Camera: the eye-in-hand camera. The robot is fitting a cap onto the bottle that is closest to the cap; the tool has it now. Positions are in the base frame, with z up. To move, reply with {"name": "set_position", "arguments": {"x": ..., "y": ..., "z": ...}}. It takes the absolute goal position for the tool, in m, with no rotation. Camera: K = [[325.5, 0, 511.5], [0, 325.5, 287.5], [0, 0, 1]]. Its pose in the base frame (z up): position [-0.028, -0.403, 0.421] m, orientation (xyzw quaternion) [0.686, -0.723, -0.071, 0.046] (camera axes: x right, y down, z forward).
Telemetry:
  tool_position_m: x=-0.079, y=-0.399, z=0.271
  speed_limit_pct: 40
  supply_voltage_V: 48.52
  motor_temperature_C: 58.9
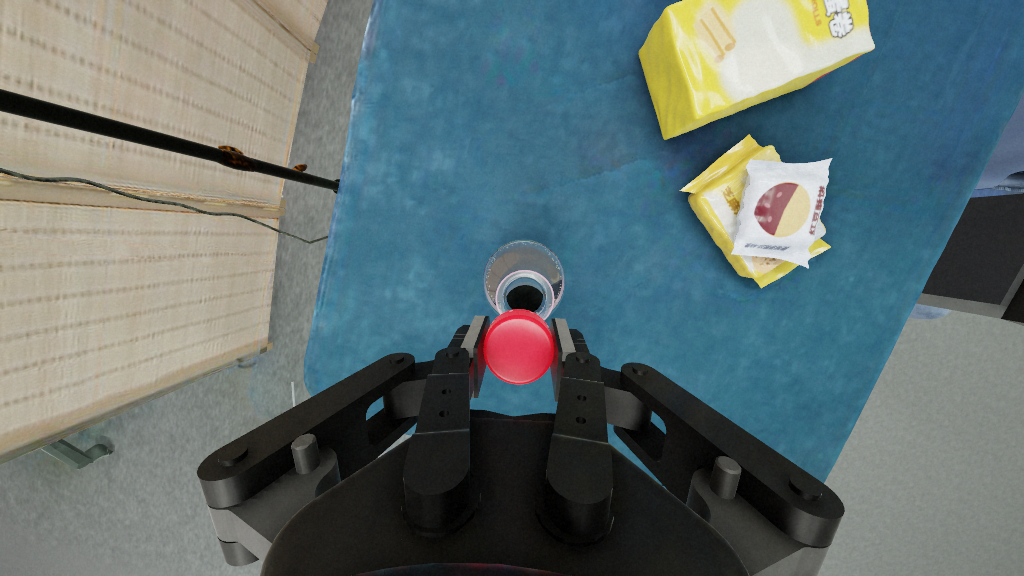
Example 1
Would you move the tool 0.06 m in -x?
{"name": "set_position", "arguments": {"x": -0.139, "y": -0.399, "z": 0.271}}
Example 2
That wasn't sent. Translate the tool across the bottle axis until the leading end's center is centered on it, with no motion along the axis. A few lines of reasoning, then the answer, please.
Now at x=-0.079, y=-0.399, z=0.271
Move by x=0.013, y=-0.004, z=0.000
x: -0.079 + 0.013 = -0.066
y: -0.399 - 0.004 = -0.403
z: 0.271 + 0.000 = 0.271
Answer: {"name": "set_position", "arguments": {"x": -0.066, "y": -0.403, "z": 0.271}}
